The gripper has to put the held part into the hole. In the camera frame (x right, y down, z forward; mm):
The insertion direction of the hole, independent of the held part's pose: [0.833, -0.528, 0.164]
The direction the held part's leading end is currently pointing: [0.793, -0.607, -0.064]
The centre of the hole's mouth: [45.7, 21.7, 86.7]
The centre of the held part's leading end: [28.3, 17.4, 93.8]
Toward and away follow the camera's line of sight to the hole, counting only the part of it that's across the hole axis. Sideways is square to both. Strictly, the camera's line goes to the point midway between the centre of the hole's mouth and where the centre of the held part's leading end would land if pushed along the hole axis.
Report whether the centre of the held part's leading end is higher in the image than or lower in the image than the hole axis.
higher
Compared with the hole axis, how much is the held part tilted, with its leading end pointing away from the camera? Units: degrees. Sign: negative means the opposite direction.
-14
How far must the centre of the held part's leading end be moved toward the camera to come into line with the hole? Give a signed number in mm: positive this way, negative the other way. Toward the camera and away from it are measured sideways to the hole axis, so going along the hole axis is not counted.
3.3
